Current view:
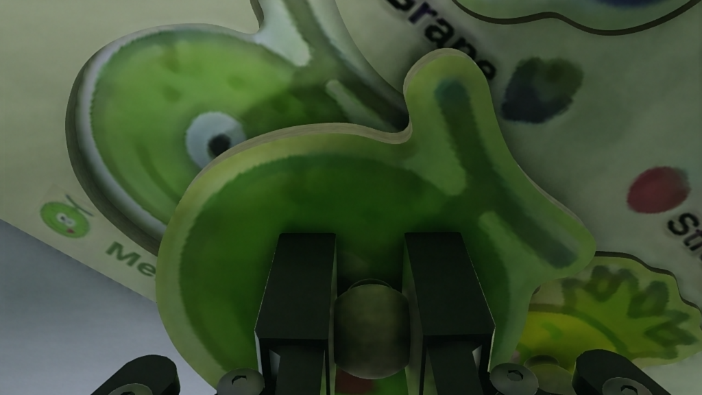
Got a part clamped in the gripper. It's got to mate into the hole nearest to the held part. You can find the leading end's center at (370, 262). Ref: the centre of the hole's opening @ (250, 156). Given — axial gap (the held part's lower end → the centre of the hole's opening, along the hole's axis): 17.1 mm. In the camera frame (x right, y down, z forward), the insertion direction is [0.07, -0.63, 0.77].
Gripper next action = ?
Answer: Swing the part's back end 13 degrees farther from the camera, pivoting on its leading end. Shift the part 21.1 mm left and 1.7 mm closer to the camera. Then guide it straight in.

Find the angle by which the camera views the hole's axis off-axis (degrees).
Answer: 38 degrees

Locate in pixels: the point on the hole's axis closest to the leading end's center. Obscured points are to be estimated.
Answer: (225, 226)

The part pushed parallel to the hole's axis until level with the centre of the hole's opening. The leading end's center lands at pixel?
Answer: (375, 189)
